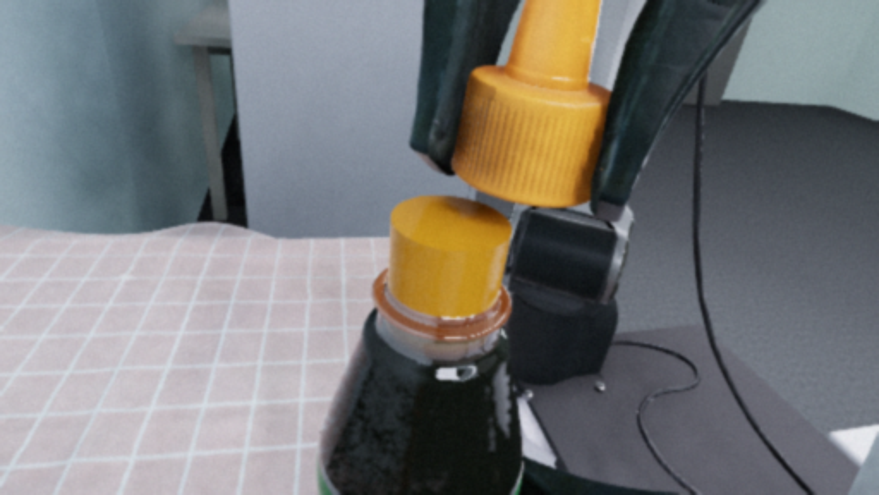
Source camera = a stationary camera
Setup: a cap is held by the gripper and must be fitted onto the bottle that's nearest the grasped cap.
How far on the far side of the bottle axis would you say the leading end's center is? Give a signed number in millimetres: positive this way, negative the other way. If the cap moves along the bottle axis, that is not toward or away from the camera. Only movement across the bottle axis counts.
10.4
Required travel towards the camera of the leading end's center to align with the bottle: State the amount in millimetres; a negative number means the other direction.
10.4
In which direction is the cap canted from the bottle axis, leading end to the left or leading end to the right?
Left
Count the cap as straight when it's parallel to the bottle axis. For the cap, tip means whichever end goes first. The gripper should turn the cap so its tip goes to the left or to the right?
So the tip goes to the right.
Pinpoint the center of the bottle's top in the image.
(451, 220)
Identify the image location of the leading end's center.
(523, 175)
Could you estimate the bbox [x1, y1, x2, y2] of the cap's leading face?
[450, 149, 596, 208]
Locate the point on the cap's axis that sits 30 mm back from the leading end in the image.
(558, 27)
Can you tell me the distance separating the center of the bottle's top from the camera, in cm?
10.7 cm
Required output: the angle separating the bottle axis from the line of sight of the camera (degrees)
63°
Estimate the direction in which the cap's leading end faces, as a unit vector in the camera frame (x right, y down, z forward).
[-0.14, 0.86, 0.49]
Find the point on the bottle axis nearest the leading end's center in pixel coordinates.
(456, 183)
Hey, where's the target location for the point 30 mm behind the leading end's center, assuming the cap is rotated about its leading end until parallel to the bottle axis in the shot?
(553, 26)
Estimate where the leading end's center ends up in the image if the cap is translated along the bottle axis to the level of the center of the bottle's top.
(516, 209)
